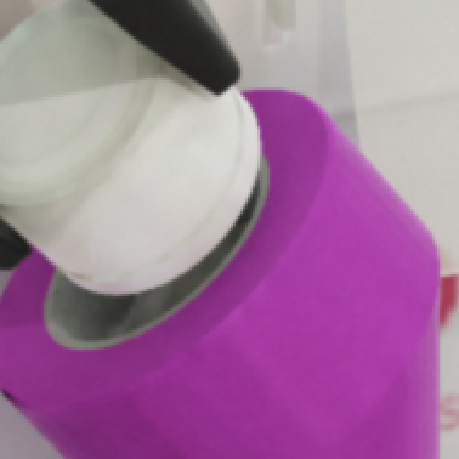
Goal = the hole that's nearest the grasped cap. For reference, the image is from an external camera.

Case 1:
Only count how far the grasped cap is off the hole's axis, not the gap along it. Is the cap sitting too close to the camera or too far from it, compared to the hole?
Too close
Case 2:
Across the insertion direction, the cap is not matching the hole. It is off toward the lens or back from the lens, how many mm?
Toward the lens, 2.2 mm.
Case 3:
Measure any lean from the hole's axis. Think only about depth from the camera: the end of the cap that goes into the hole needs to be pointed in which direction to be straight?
Toward the camera
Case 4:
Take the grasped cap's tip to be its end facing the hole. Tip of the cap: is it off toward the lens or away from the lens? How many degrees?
Away from the lens, 17°
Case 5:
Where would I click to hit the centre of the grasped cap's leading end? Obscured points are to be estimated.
[152, 184]
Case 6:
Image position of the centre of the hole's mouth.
[154, 243]
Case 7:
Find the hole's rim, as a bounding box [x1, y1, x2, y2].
[52, 148, 259, 341]
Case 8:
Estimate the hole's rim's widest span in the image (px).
258 px
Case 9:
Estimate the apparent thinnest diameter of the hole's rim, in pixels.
119 px
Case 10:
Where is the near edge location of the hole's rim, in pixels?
[195, 289]
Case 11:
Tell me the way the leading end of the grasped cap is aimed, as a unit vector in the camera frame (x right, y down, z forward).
[0.63, 0.51, 0.58]
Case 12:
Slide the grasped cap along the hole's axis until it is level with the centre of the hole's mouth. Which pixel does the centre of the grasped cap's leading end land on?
[189, 225]
